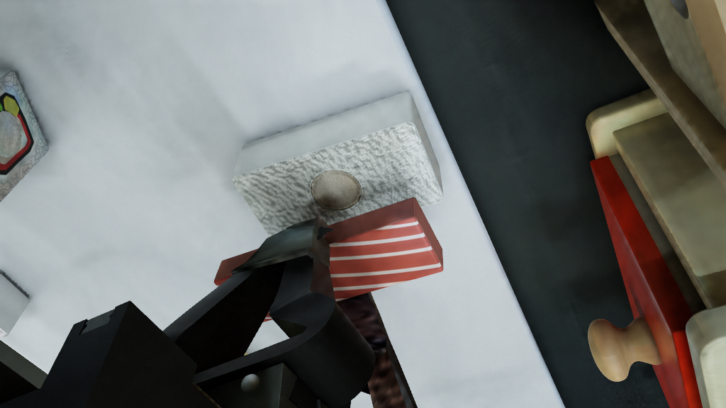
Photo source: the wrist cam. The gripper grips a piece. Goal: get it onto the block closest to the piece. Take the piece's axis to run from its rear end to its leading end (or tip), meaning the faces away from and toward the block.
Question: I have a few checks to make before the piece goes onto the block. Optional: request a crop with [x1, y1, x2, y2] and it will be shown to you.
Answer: [120, 28, 500, 408]
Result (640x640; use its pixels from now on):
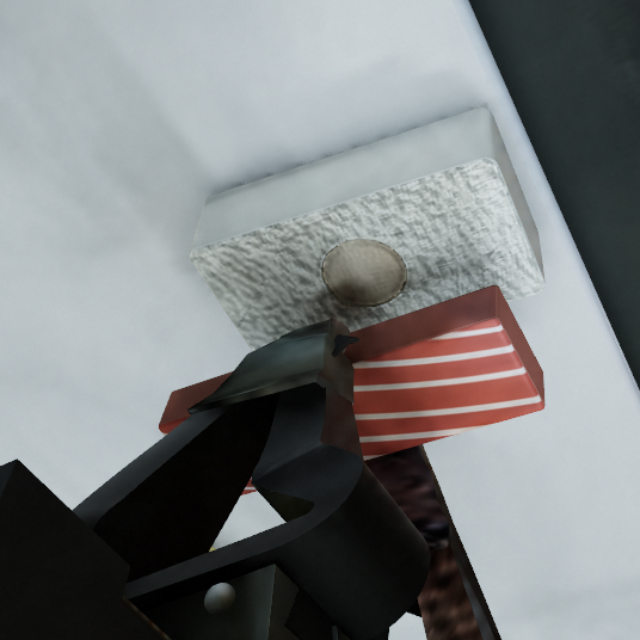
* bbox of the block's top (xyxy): [184, 153, 547, 371]
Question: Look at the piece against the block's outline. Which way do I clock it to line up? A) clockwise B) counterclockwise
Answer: A
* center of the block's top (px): (367, 273)
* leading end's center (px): (351, 382)
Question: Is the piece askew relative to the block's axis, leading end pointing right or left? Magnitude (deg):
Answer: right, 1 deg
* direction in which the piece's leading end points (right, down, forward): [0.06, -0.62, 0.78]
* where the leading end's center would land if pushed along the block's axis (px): (361, 307)
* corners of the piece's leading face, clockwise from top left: (167, 390), (497, 281), (545, 372), (231, 465)
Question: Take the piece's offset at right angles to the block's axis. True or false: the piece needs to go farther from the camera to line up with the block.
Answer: False
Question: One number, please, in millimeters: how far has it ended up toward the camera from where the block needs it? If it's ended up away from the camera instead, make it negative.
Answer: -10.1 mm
